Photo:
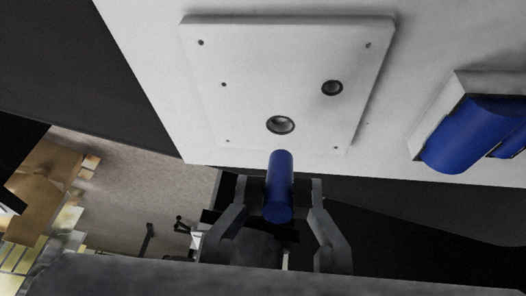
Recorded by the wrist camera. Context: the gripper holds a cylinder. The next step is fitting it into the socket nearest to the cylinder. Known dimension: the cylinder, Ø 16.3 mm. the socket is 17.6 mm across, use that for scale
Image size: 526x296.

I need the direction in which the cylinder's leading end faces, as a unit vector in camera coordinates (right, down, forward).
[0.10, -0.52, 0.85]
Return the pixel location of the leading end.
(281, 158)
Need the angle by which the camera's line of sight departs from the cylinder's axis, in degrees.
34 deg
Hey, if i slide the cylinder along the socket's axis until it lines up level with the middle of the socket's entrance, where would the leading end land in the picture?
(284, 124)
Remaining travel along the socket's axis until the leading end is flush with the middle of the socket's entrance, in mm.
31 mm
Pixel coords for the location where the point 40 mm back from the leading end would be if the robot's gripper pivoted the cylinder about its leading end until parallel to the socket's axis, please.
(276, 215)
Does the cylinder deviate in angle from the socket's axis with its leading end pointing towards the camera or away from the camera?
away
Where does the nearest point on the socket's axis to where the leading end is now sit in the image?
(277, 159)
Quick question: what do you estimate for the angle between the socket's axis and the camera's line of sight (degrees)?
49 deg
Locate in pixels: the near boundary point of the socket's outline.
(281, 117)
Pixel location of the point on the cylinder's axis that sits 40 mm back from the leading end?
(278, 199)
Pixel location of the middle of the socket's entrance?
(280, 125)
